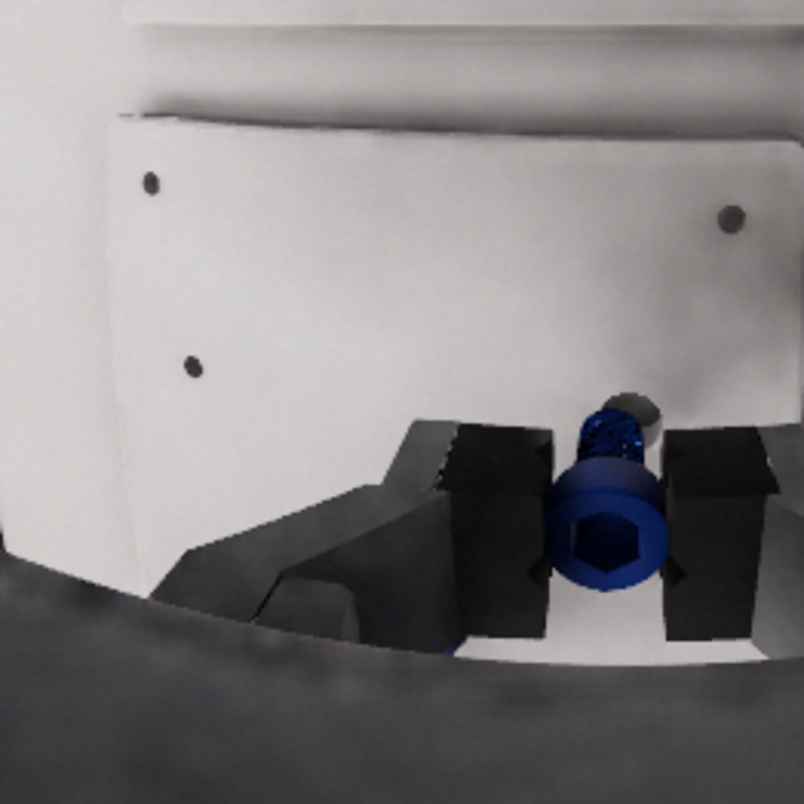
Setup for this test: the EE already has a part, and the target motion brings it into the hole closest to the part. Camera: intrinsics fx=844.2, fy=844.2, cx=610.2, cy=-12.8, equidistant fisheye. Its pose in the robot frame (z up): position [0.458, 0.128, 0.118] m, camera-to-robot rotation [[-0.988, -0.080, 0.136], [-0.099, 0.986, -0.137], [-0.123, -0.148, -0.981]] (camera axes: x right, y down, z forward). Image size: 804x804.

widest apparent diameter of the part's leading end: 64 px
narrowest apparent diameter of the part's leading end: 56 px
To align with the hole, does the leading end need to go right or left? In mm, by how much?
right, 1.9 mm
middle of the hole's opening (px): [629, 423]
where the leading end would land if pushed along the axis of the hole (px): [618, 412]
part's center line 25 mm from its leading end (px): [606, 526]
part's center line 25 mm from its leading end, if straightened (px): [580, 520]
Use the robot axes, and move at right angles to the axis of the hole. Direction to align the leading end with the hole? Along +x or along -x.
-x
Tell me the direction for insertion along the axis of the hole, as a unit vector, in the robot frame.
[0.00, 0.00, -1.00]
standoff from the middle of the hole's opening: 8.5 mm
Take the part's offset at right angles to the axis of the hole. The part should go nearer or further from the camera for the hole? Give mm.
Further, 1.1 mm.
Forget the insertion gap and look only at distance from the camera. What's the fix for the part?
Move it away from the camera.
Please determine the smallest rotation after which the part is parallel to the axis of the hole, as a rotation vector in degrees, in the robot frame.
[1, 6, 0]
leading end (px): [611, 434]
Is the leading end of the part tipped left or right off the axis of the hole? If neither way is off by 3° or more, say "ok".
left
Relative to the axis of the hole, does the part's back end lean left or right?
right
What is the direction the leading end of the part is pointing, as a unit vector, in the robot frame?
[0.11, -0.01, -0.99]
